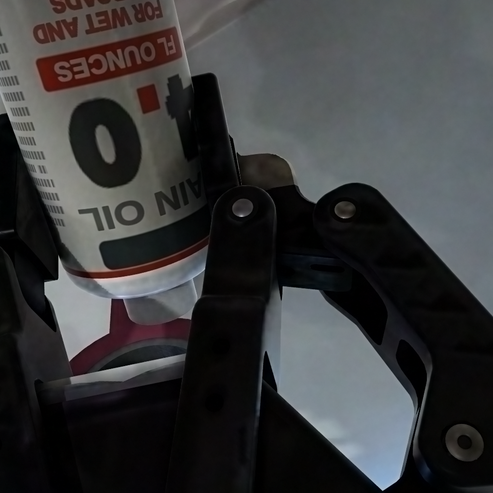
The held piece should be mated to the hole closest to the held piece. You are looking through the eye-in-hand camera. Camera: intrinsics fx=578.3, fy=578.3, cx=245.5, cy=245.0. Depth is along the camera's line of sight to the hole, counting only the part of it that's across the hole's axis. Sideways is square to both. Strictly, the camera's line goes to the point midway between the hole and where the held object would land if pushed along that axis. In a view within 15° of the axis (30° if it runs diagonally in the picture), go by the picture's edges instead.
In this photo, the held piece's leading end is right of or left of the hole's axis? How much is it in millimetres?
Right, 14.8 mm
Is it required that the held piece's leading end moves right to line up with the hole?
No
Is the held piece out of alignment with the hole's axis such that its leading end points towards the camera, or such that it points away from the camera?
Towards
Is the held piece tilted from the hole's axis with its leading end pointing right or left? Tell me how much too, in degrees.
Left, 4 degrees
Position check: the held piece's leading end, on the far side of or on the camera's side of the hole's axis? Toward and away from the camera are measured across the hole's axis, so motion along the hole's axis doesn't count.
Far side
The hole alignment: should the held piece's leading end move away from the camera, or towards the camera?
Towards
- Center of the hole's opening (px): (144, 402)
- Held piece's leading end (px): (163, 306)
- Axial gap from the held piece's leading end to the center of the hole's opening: 28.1 mm
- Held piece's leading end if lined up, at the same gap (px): (114, 338)
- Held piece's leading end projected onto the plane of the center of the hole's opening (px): (186, 370)
